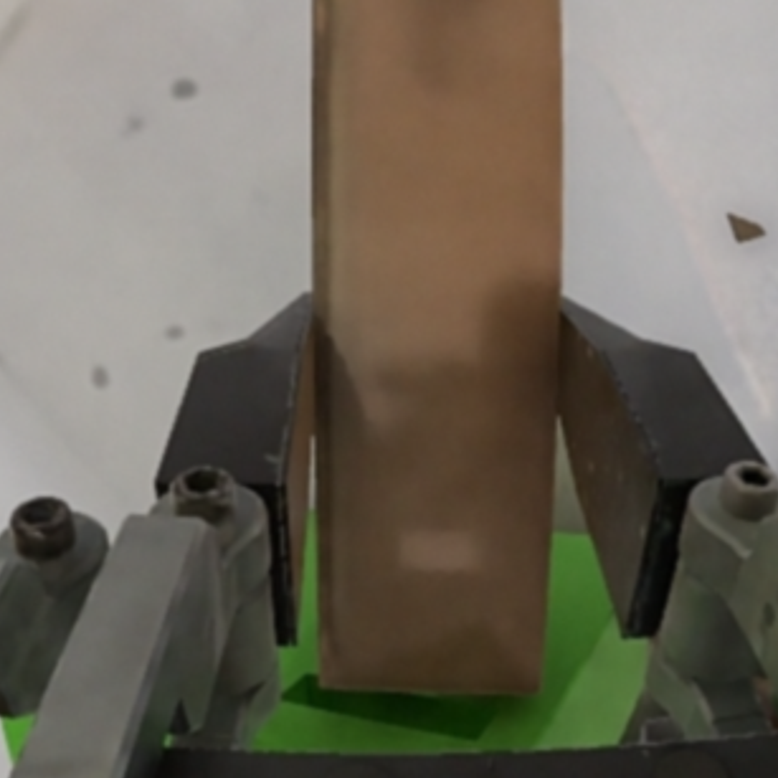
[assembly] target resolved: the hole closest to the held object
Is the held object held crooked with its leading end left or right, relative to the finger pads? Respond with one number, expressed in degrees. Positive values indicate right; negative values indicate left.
0

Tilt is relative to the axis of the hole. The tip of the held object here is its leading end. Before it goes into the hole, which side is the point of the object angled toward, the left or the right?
It's angled toward the left.

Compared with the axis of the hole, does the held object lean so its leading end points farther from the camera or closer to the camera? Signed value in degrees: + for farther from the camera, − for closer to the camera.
-1

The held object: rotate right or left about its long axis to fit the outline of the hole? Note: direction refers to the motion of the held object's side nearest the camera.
Left

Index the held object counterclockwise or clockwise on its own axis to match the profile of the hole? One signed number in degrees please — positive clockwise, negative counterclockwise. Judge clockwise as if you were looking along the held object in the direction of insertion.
26

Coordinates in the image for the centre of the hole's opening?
(385,705)

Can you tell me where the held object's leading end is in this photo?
(429,683)

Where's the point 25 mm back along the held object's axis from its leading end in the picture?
(433,533)

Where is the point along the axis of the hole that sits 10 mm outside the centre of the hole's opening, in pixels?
(381,649)

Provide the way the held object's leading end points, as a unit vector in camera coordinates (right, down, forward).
[0.00, 0.98, 0.18]

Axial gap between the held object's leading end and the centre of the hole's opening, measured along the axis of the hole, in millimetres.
4 mm

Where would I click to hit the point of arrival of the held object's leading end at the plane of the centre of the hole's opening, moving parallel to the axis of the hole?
(430,704)

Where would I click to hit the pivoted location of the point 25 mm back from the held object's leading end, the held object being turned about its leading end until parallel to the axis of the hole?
(423,534)
